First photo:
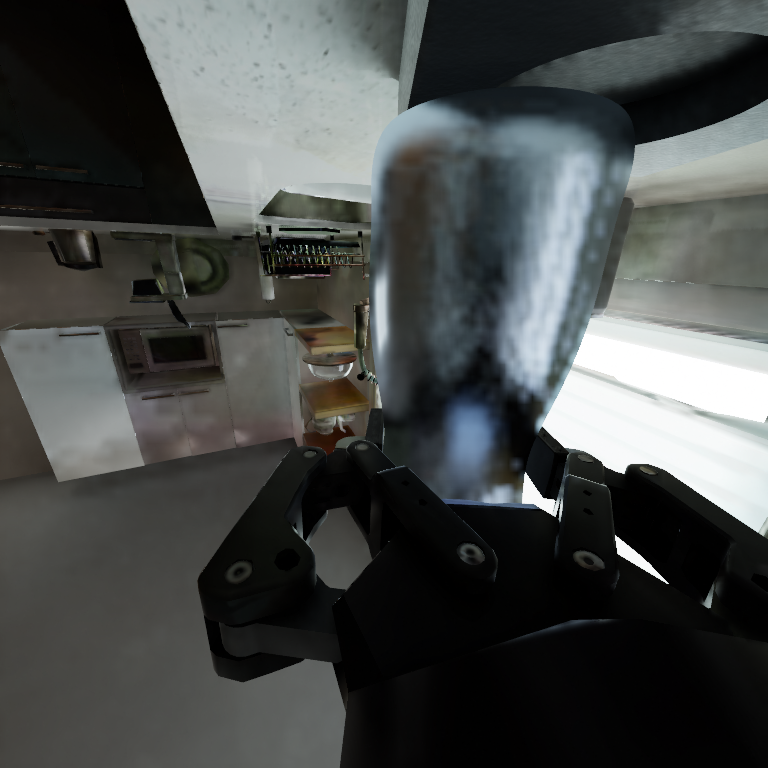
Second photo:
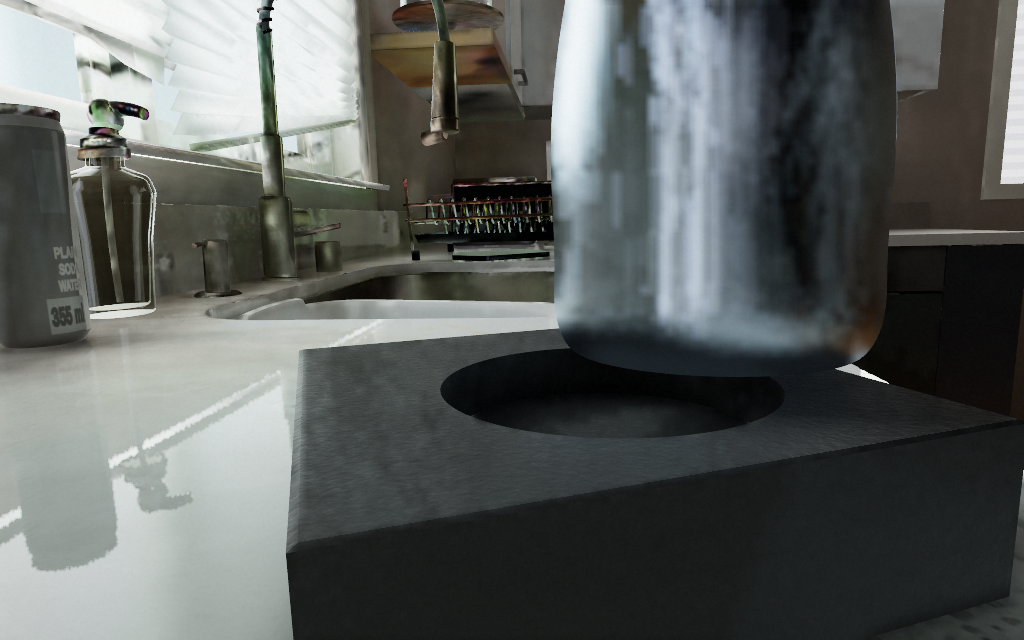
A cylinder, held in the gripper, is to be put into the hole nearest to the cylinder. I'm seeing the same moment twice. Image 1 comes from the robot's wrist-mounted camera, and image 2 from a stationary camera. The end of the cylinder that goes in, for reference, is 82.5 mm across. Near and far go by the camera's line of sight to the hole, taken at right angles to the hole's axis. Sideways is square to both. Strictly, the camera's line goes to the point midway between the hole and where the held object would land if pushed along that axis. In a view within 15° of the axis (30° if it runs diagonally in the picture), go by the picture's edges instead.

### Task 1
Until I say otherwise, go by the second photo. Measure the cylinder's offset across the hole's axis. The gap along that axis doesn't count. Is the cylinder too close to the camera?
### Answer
No.

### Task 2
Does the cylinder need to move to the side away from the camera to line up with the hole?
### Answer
No

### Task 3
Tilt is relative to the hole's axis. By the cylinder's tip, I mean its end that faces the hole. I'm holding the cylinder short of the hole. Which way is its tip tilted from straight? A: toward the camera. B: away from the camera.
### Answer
A

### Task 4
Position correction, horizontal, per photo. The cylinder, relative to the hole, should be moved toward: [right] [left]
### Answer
Left
